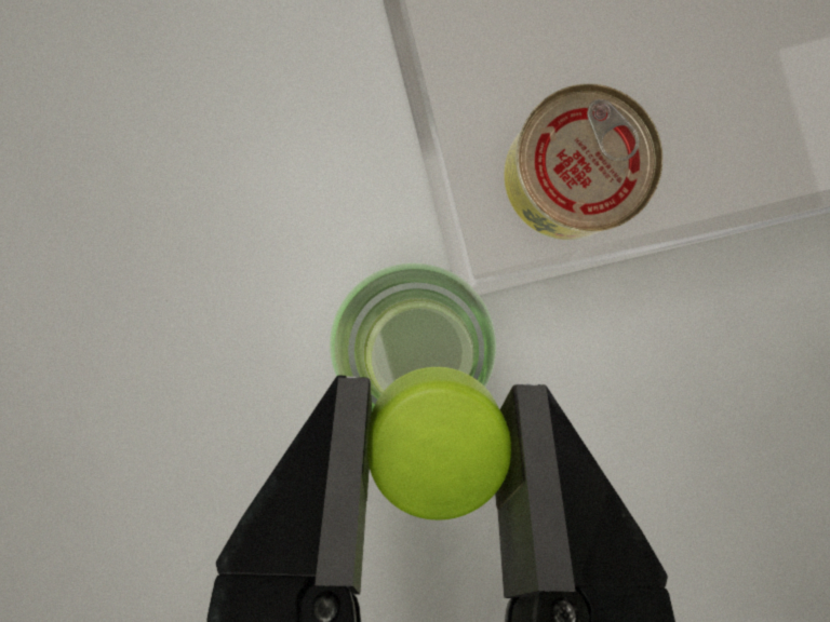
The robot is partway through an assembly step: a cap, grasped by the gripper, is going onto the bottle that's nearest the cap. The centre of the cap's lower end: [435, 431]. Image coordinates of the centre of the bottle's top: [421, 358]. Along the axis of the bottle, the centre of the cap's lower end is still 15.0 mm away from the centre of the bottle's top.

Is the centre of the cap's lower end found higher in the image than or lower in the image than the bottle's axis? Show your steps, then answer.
Leading end at [435, 431], bottle at [421, 358]
Gap along the axis ≈ 15.0 mm
Pushed straight on, it lands at [430, 417]
Its miss has a component of 59.9 px down in the image
Scale that way ≈ 3.92 px/mm
Offset = 59.9 / 3.92 = 15.3 mm
Answer: Lower

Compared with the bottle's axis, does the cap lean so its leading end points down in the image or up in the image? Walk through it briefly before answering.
Leading end at [435, 431]
10 mm back along its center line: [439, 450]
If it were straight, that would be at [439, 443]
The difference has a component of 6.6 px down in the image
At about 4.93 px/mm, that's 6.6 / 4.93 = 1.3 mm
Its back end leans asin(1.3 / 10) = 7° that way, so its leading end points up in the image
Answer: Up
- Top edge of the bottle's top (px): [421, 307]
